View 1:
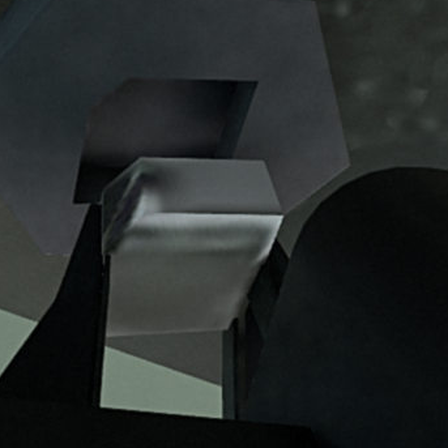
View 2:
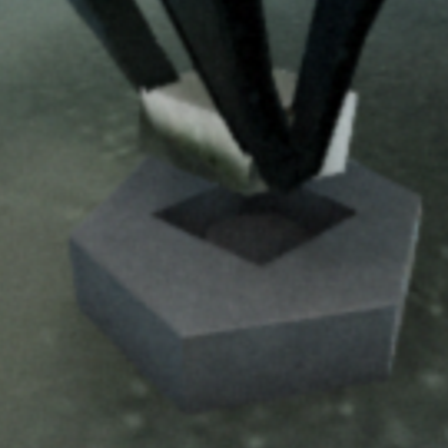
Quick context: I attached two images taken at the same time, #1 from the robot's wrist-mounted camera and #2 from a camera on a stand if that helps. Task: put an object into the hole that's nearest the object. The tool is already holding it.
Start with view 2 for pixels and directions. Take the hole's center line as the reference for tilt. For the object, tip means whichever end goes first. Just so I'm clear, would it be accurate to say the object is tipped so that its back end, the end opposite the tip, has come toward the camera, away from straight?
No
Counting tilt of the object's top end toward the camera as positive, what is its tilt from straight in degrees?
-9°
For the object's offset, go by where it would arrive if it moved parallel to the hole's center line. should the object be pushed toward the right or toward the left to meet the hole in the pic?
toward the right
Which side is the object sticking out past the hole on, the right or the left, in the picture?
left
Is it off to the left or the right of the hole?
left
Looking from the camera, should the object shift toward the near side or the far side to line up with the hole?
Far side
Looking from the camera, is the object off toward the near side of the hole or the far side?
Near side
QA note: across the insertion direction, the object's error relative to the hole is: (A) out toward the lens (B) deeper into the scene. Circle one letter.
A
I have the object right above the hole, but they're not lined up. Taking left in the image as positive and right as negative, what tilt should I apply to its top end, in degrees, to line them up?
6°
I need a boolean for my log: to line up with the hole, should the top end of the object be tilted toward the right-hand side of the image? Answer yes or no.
no
